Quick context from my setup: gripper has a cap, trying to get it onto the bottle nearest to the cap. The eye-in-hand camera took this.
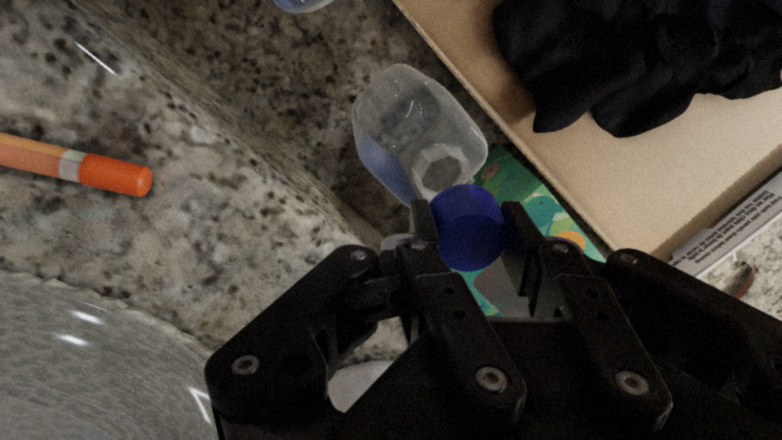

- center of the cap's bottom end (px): (461, 217)
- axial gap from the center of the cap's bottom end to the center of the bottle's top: 0.018 m

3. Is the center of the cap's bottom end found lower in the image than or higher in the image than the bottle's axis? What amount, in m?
lower, 0.010 m

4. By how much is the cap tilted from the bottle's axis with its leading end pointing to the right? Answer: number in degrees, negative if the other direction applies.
6

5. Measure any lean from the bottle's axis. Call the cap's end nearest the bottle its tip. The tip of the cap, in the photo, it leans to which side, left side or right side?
right

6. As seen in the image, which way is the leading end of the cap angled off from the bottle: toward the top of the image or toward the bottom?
top
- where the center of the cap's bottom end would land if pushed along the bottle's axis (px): (450, 202)
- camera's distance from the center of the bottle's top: 18.8 cm
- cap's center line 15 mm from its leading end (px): (468, 235)
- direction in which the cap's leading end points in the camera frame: [-0.02, -0.46, 0.89]
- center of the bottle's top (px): (446, 180)

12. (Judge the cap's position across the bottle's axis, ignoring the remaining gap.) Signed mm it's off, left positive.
-3 mm

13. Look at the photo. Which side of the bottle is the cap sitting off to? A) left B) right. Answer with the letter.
B
